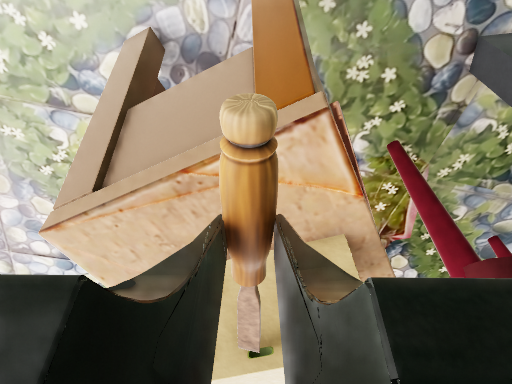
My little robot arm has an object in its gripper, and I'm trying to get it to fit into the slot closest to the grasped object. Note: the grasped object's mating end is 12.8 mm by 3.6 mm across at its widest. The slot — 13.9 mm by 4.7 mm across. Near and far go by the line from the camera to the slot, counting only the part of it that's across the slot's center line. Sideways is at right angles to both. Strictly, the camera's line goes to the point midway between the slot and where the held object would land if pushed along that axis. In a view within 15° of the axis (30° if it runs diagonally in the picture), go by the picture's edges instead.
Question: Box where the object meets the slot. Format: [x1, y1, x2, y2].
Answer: [200, 284, 300, 384]
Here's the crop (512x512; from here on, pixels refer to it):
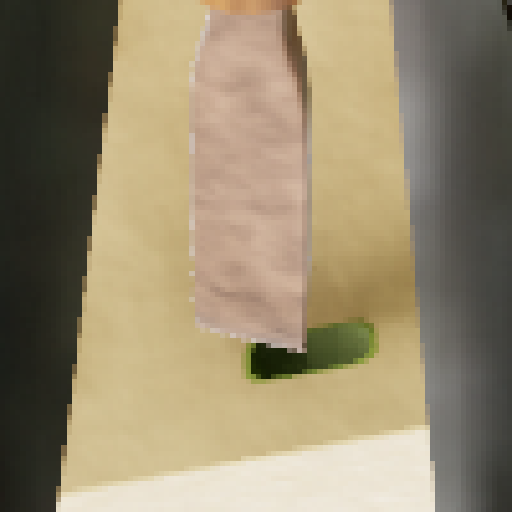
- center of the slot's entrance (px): (309, 350)
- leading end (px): (250, 338)
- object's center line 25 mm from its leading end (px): (251, 221)
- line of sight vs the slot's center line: 29°
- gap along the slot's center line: 4 mm
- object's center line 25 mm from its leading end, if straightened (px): (187, 228)
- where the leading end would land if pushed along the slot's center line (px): (260, 354)
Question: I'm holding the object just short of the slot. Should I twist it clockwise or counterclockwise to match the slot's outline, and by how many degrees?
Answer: Counterclockwise, 17 degrees.
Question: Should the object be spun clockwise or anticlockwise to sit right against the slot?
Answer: anticlockwise
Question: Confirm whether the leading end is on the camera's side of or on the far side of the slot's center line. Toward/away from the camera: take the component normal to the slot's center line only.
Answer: far side
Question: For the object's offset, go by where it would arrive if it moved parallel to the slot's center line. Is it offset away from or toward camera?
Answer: Away
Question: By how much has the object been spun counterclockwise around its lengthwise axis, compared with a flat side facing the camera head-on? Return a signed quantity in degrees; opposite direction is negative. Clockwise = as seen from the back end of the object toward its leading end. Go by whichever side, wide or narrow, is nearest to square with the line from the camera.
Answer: -14
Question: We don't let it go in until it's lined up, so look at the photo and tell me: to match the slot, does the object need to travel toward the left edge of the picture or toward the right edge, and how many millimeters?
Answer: Toward the right edge, 5 mm
